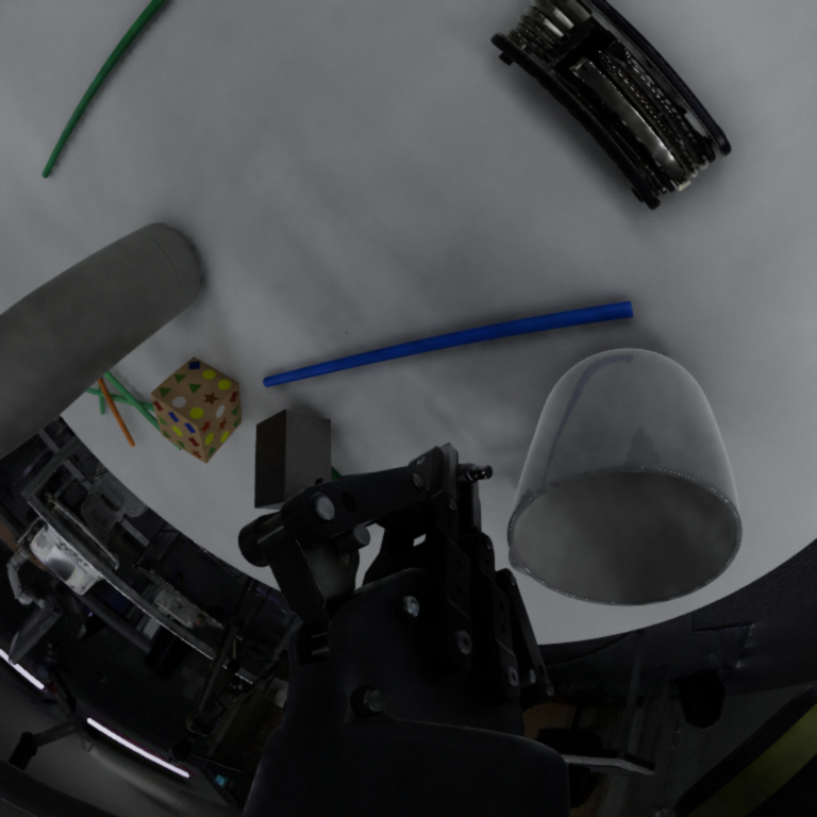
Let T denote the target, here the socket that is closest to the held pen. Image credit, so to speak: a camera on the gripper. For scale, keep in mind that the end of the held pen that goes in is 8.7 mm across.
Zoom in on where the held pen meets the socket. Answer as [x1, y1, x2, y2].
[260, 420, 370, 530]
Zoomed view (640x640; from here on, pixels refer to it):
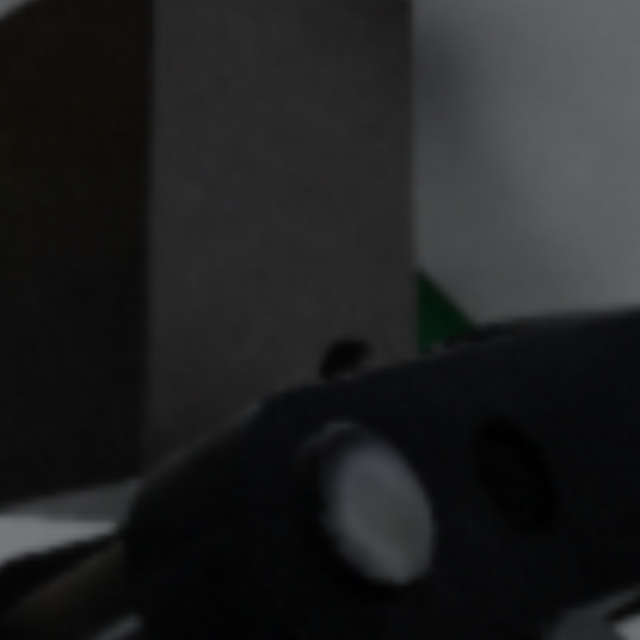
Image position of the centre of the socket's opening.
[353, 380]
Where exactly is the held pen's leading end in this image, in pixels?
[433, 359]
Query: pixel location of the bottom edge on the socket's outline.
[364, 420]
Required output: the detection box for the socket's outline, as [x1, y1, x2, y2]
[319, 338, 387, 421]
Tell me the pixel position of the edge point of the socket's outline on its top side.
[343, 339]
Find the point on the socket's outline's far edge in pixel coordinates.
[385, 372]
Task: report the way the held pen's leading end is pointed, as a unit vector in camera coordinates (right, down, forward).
[-0.59, 0.17, 0.79]
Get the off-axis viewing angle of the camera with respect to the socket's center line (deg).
37°
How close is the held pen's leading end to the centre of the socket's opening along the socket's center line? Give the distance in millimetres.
18.3 mm
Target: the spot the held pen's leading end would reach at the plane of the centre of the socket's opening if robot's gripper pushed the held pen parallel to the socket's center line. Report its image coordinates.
[340, 381]
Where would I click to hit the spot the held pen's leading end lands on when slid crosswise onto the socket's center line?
[446, 357]
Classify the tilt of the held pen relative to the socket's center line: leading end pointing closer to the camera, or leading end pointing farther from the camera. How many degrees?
Hard to tell from this view: probably between 3° closer and 31° farther. I'd look again from closer, or from another side.
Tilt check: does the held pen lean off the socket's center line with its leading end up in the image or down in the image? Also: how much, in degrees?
Unclear from this view: somewhere between 9° up and 25° down. I'd look again from closer, or from another side.
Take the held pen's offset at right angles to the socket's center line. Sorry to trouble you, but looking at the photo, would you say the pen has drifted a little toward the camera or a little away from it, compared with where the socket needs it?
toward
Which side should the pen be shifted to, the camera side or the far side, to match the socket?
The far side, 2.0 mm.
